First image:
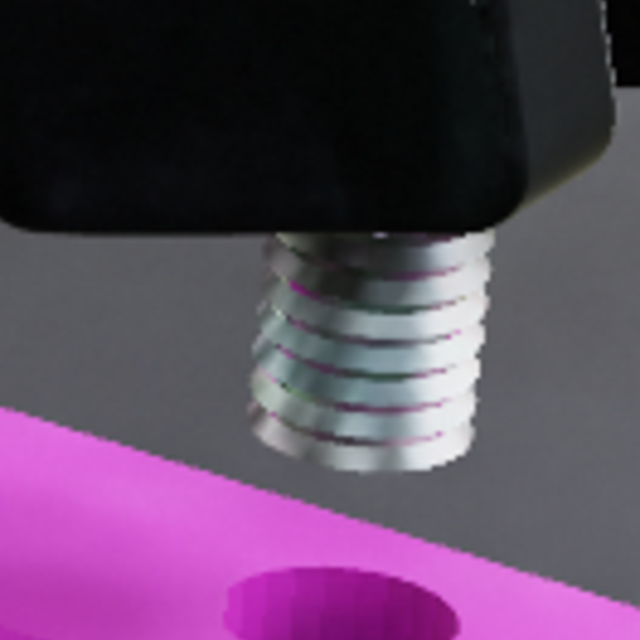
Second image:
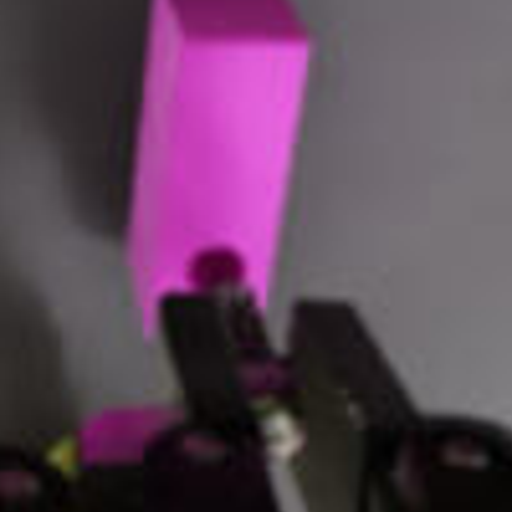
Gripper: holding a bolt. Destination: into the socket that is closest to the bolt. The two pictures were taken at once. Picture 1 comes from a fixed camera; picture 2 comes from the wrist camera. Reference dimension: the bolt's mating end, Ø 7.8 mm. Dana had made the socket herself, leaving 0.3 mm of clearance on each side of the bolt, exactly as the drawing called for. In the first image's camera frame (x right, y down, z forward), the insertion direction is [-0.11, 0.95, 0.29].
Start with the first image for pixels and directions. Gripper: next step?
It's lined up and straight, so slide it straight in.
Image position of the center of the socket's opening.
x=338, y=616
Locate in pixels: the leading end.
x=359, y=424
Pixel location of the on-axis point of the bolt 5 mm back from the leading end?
x=373, y=292
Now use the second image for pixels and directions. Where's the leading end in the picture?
x=227, y=303
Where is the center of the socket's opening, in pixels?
x=216, y=271
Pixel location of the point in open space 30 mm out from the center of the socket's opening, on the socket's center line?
x=263, y=418
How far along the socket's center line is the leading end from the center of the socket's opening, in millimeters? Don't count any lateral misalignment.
7.3 mm
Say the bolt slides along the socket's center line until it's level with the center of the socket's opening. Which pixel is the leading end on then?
x=217, y=271
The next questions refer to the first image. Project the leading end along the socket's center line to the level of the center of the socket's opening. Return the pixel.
x=342, y=615
